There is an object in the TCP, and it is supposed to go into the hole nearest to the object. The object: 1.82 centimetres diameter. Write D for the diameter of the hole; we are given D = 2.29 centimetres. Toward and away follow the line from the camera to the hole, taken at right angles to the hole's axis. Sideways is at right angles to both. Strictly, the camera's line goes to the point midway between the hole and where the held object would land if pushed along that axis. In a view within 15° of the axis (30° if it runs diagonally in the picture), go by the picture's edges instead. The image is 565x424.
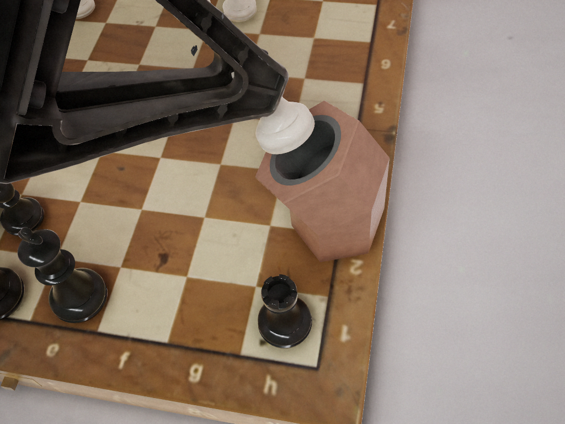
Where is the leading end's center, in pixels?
(288,133)
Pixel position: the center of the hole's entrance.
(304,149)
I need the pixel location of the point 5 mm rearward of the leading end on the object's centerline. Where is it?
(281,121)
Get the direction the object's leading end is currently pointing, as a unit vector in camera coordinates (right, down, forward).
[0.42, 0.62, 0.66]
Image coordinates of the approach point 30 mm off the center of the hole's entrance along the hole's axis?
(247,90)
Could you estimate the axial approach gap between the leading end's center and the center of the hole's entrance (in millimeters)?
11.7 mm
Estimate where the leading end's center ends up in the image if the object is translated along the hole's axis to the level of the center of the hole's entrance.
(308,155)
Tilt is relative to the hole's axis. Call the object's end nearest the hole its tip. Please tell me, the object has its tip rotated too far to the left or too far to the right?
Too far to the left.
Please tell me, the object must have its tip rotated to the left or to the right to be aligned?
To the right.
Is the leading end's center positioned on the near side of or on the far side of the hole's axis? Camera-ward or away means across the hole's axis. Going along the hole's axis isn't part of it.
Near side
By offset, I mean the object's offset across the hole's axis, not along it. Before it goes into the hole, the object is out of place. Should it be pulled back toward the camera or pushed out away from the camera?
Pushed out
